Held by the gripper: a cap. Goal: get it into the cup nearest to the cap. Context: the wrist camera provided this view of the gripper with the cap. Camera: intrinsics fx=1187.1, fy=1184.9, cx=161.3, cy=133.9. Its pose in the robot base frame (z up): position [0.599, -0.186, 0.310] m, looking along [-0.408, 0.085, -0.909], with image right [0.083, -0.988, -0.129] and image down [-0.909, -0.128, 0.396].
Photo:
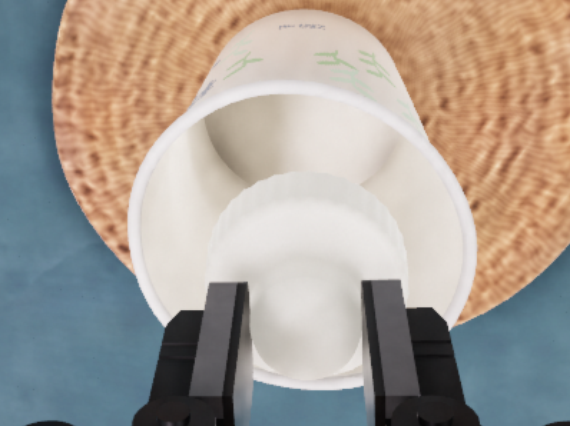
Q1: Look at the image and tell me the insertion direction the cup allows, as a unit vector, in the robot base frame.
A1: [0.00, 0.00, -1.00]
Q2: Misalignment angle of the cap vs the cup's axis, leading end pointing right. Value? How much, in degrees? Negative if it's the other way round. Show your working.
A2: Leading end at (305, 261)
30 mm back along its center line: (305, 338)
If it were straight, that would be at (302, 347)
The difference has a component of 2.3 px right
At about 5.84 px/mm, that's 2.3 / 5.84 = 0.4 mm
Its tail end leans asin(0.4 / 30) = 1° that way, so its leading end points left
So: -1
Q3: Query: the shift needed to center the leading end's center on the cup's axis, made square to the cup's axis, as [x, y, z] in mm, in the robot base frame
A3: [-4.6, 0.6, 0.0]
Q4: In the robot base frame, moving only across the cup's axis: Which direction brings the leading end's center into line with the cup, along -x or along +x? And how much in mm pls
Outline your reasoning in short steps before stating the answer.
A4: Move right ≈ -1.0 mm, along [0.09, -1.00, 0.00]
Move farther from the camera ≈ 4.5 mm, along [-1.00, -0.09, 0.00]
x: -1.0 × 0.09 + 4.5 × -1.0 = -4.6 mm
So: -x, 4.6 mm
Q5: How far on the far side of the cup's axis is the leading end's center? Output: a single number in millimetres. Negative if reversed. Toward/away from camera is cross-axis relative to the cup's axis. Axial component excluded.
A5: -4.5
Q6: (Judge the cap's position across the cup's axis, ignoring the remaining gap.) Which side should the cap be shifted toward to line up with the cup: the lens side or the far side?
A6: the far side
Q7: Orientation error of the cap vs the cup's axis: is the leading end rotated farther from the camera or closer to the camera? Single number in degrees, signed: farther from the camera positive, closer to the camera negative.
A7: 3
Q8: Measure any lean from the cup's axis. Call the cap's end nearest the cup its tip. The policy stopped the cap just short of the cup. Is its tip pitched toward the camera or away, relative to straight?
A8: Its tip is pitched away from the camera.
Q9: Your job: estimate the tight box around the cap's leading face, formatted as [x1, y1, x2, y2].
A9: [207, 170, 406, 348]
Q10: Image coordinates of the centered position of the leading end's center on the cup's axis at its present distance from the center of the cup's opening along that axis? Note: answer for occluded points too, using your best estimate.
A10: (299, 281)
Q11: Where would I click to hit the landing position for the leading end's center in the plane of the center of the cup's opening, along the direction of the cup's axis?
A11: (307, 227)
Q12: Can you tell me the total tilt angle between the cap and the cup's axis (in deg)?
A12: 3°
